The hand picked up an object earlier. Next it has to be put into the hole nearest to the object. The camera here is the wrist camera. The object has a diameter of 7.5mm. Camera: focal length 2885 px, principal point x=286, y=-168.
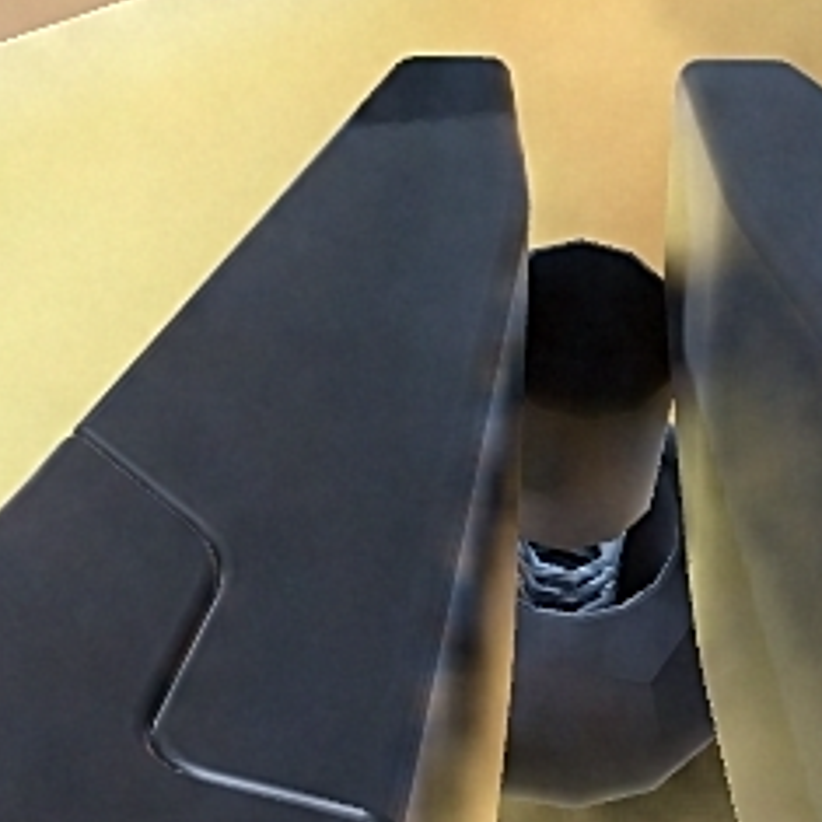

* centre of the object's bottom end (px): x=564, y=467
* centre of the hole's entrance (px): x=570, y=511
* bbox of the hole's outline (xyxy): [463, 416, 676, 611]
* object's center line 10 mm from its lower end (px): x=580, y=355
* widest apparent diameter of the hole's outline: 215 px
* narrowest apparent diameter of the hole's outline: 191 px
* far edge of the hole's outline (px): x=578, y=416
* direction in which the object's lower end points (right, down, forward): [0.01, 0.61, 0.79]
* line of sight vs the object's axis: 26 degrees
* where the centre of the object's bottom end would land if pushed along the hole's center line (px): x=560, y=518

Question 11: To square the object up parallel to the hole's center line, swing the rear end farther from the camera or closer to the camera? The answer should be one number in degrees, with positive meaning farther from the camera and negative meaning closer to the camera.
4

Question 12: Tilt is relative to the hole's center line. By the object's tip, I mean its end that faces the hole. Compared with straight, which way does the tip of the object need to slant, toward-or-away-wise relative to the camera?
Toward the camera

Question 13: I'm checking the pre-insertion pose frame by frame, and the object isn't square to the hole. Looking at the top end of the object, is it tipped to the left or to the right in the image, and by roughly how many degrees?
To the right, about 2°

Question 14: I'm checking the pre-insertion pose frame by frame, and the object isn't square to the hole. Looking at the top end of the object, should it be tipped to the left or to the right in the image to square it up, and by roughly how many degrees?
To the left, about 2°

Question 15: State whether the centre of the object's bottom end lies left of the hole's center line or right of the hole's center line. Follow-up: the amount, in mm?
left, 0.4 mm

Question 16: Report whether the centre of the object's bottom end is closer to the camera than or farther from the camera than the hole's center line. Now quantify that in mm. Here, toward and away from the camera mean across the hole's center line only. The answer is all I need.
closer, 0.4 mm
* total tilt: 4 degrees
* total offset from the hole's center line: 0.6 mm
